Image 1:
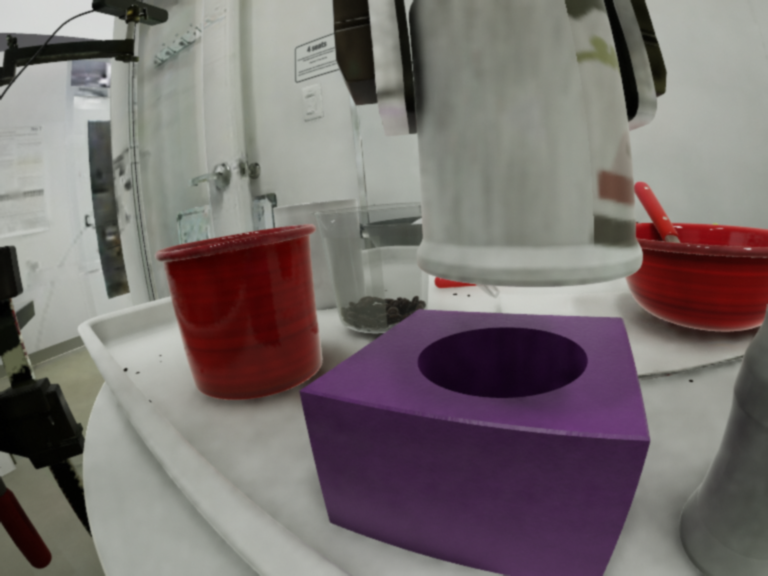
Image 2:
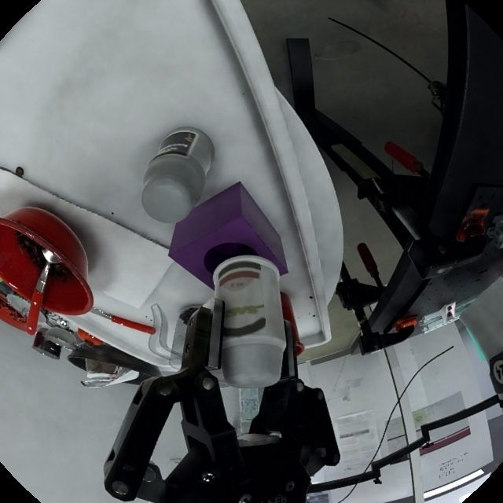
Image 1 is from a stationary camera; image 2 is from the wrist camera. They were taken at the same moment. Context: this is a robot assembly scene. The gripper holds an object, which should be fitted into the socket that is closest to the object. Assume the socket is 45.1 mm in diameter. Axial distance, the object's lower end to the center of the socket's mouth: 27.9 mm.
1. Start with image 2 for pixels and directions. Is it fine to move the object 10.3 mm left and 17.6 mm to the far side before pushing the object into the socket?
Yes. It's already straight, so go ahead.
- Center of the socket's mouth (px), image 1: (502, 355)
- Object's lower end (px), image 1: (529, 262)
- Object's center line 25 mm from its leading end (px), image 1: (523, 132)
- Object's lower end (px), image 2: (246, 276)
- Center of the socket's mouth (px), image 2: (231, 262)
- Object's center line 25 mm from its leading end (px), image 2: (248, 309)
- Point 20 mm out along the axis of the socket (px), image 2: (231, 282)
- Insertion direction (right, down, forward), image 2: [-0.07, -0.73, 0.68]
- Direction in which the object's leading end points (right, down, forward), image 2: [-0.06, -0.72, 0.69]
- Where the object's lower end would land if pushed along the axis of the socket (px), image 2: (244, 246)
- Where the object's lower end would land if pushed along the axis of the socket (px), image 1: (527, 391)
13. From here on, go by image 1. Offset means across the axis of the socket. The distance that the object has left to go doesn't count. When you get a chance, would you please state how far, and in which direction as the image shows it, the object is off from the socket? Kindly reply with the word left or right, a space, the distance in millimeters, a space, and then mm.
right 6.3 mm
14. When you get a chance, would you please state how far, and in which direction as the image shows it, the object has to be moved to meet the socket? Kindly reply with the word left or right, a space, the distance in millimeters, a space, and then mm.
left 6.3 mm
